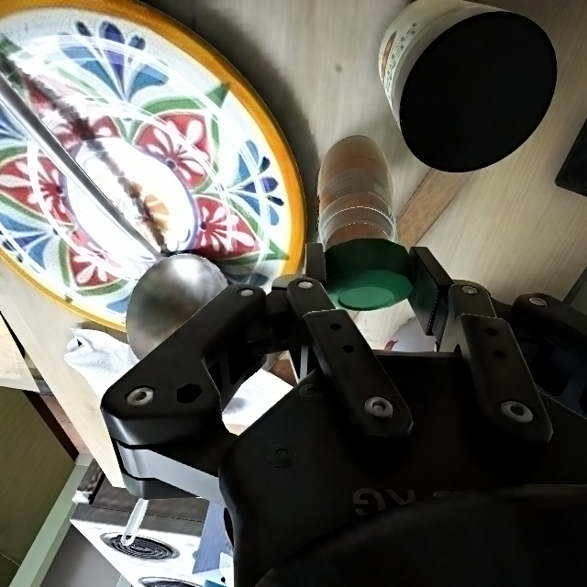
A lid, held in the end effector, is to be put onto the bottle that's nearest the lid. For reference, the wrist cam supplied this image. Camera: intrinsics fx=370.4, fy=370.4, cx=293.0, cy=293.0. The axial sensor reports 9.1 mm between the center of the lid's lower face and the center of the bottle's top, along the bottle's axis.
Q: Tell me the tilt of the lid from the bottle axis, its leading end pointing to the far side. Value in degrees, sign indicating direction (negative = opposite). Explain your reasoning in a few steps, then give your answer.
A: If it were straight, the lid would be seen about 36° from end-on
It's seen about 59° from end-on
Its tail end leans 59 - 36 = 23° to the far side, so its leading end points to the near side
Answer: -23
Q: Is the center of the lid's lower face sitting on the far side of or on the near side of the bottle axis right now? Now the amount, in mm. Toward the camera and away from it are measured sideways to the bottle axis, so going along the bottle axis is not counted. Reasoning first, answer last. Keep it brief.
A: Leading end at (362, 264), bottle at (357, 252)
Gap along the axis ≈ 9.1 mm
Pushed straight on, it lands at (362, 252)
Its miss has a component of 0.1 px to the near side
Scale that way ≈ 1.8 px/mm
Offset = 0.1 / 1.8 = 0.1 mm
Answer: near side, 0.1 mm
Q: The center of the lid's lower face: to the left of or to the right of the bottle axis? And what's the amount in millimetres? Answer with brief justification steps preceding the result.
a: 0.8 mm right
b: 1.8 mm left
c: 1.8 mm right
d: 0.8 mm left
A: Leading end at (362, 264), bottle at (357, 252)
Gap along the axis ≈ 9.1 mm
Pushed straight on, it lands at (362, 252)
Its miss has a component of 4.0 px right
Scale that way ≈ 2.2 px/mm
Offset = 4.0 / 2.2 = 1.8 mm
Answer: c
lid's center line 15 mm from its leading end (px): (364, 294)
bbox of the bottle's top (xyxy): [320, 219, 396, 282]
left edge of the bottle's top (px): (320, 255)
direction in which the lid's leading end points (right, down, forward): [0.03, -0.90, 0.44]
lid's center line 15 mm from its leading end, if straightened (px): (364, 285)
